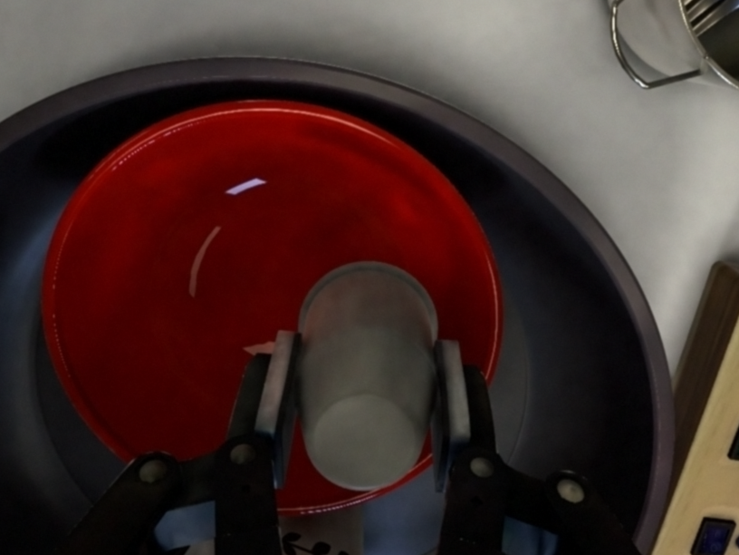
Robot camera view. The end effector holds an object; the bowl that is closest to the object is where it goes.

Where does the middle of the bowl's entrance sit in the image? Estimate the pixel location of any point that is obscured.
[274, 331]
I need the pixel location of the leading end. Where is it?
[368, 326]
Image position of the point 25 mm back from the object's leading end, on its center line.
[366, 357]
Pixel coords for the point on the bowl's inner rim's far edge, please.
[250, 506]
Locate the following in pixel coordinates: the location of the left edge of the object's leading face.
[300, 315]
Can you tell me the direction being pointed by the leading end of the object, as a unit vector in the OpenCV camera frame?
[0.00, -0.22, 0.98]
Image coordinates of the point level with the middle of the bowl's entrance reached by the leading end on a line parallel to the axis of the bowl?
[368, 313]
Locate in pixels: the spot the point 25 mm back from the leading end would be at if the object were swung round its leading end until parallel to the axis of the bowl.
[368, 364]
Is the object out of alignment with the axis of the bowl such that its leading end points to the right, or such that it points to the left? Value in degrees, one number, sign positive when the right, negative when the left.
+2
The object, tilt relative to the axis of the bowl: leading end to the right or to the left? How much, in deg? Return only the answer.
right, 2°
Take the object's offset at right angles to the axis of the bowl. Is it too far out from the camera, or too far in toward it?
Too far in toward the camera, 12 mm.
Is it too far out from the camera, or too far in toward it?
Too far in toward the camera, 12 mm.
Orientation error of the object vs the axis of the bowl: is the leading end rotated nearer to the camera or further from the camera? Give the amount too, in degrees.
further, 5°
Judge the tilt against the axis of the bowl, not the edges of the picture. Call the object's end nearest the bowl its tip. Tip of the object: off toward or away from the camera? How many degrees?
Away, 5°
